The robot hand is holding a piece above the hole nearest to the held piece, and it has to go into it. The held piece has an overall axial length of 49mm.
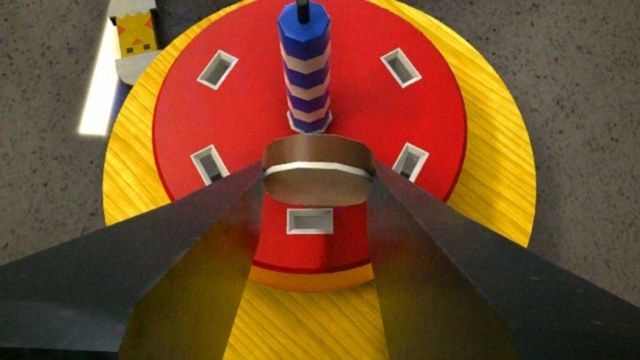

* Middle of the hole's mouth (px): (309, 221)
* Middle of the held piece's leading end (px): (319, 205)
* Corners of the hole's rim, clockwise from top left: (290, 212), (329, 211), (329, 230), (290, 230)
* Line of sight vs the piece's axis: 14°
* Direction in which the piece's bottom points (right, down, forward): [0.01, 0.29, 0.96]
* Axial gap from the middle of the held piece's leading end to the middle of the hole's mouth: 1.6 mm
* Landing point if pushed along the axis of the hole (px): (319, 207)
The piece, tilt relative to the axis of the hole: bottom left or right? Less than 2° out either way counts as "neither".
neither
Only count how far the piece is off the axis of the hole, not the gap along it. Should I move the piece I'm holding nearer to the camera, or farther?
I should move it nearer.
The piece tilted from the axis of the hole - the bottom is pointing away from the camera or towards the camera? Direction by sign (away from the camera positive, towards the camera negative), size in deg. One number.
4
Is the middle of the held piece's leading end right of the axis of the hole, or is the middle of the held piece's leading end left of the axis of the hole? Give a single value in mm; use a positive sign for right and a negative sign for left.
3.2
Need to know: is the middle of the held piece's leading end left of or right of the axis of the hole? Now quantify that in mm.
Right, 3.2 mm
